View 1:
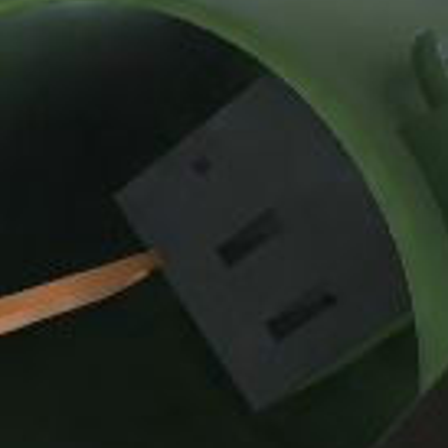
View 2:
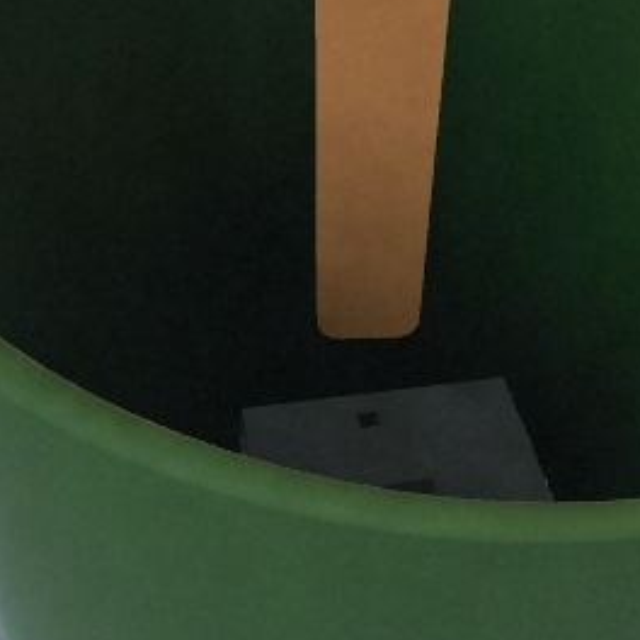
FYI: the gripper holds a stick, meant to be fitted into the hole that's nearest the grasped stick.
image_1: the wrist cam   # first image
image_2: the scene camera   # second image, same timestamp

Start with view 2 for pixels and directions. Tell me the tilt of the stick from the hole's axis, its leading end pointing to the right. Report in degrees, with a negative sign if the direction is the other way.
0.9
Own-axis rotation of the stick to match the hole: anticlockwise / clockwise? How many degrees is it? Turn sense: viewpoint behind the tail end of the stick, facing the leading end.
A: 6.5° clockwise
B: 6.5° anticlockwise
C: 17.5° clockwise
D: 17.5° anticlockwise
B
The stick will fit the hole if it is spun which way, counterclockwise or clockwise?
counterclockwise
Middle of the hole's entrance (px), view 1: (250, 237)
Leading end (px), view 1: (137, 271)
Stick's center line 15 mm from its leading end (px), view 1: (74, 292)
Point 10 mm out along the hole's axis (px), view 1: (217, 248)
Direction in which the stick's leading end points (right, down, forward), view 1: [0.53, -0.17, 0.83]
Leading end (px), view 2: (367, 330)
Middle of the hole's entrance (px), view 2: (390, 496)
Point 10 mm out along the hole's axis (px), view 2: (396, 438)
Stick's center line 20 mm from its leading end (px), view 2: (376, 154)
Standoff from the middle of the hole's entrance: 25.1 mm
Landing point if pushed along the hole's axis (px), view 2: (356, 492)
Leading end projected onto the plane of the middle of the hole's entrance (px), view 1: (225, 244)
